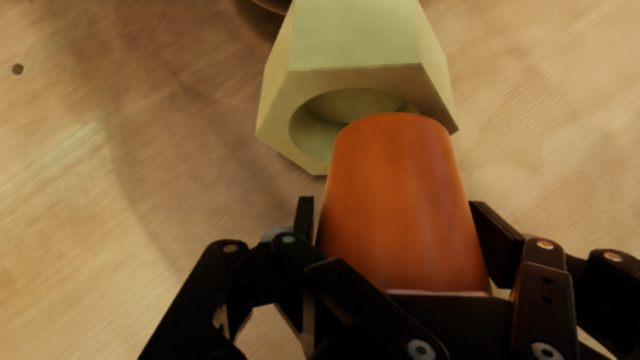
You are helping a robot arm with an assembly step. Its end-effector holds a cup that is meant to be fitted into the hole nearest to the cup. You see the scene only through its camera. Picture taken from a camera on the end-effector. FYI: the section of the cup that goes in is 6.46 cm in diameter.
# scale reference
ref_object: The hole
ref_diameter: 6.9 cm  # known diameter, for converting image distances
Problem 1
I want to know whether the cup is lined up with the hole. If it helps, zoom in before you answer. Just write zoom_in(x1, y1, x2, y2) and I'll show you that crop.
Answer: zoom_in(210, 0, 560, 350)
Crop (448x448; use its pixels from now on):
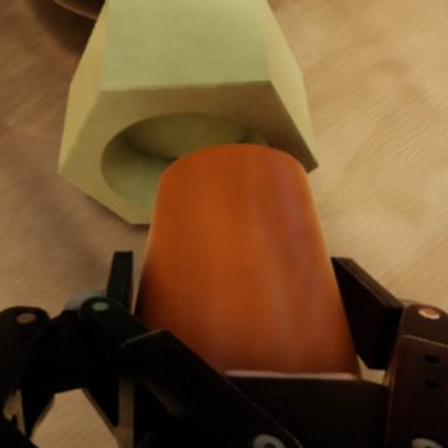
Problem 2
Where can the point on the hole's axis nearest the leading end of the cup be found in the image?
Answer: (184, 182)
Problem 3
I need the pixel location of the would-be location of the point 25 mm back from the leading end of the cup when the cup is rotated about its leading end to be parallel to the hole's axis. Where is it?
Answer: (234, 235)
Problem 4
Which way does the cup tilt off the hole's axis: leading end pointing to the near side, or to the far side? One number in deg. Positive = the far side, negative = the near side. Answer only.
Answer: -5
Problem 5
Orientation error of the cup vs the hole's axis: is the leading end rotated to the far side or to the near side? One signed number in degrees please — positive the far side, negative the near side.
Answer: -5
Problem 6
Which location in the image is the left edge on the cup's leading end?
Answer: (162, 181)
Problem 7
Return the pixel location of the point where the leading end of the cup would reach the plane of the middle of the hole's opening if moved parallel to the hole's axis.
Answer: (229, 167)
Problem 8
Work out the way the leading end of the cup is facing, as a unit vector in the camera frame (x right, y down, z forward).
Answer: [0.05, -0.93, 0.37]
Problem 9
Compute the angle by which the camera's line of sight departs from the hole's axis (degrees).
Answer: 55 deg
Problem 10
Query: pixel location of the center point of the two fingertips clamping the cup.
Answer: (224, 268)
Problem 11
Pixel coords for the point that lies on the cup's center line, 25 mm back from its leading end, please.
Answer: (232, 237)
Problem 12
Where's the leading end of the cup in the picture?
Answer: (230, 179)
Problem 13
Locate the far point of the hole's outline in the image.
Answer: (189, 212)
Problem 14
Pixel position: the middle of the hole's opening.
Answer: (184, 171)
